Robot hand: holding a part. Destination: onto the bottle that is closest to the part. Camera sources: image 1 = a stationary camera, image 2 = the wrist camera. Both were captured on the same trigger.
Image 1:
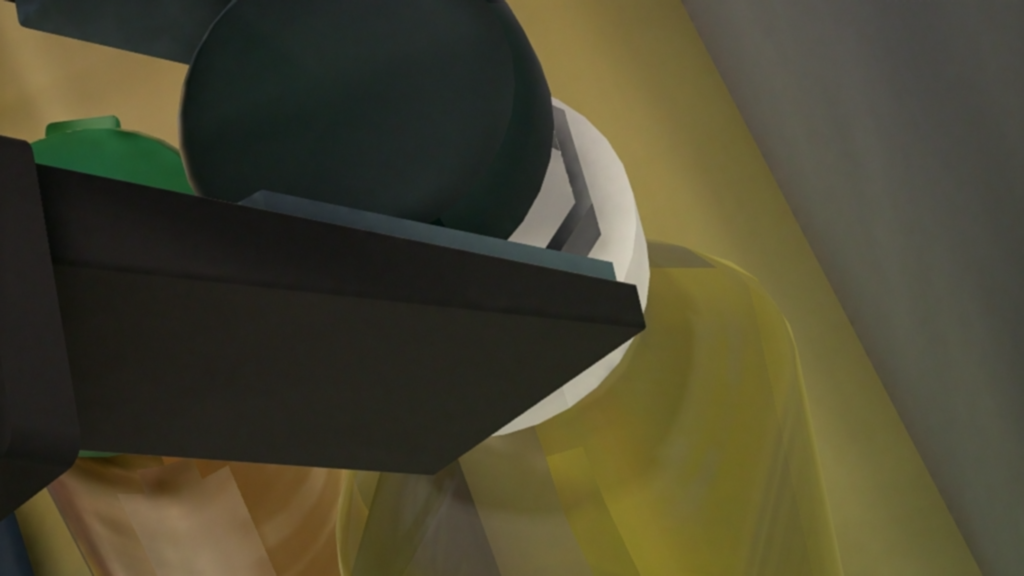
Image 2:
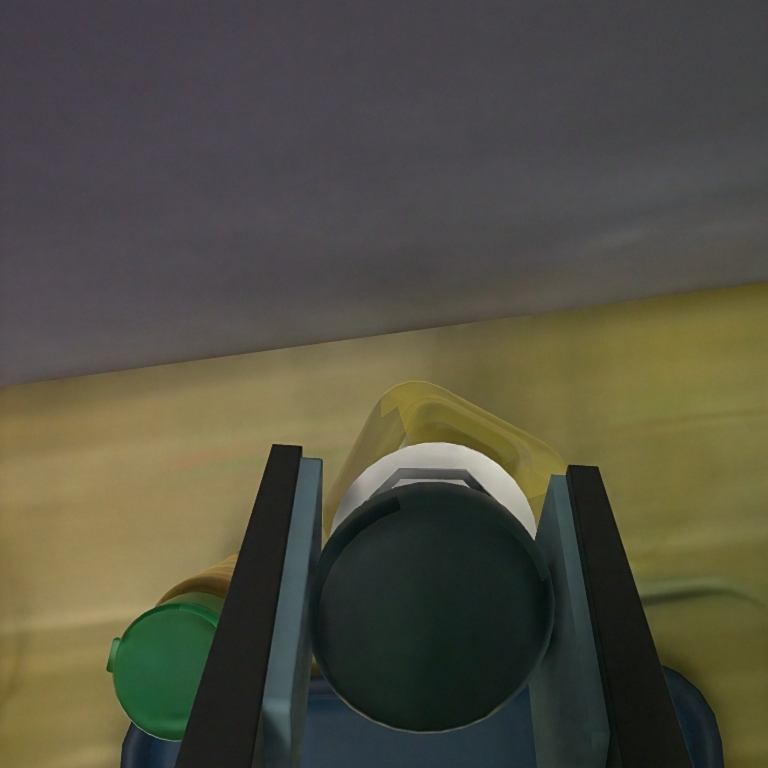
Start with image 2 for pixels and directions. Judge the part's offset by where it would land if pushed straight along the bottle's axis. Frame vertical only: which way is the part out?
Toward the bottom

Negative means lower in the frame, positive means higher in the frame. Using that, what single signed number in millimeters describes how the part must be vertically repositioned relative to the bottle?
+4.2 mm

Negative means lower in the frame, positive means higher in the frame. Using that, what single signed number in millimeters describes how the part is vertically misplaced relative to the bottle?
-4.2 mm

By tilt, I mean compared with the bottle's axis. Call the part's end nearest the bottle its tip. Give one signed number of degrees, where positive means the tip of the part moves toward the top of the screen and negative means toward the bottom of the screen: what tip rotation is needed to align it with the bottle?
-4

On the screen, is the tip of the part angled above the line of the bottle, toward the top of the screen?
Yes

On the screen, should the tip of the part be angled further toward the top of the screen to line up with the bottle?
No

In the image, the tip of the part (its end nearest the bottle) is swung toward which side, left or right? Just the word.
left

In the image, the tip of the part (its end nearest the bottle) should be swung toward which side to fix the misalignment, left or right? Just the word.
right

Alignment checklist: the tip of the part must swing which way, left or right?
right
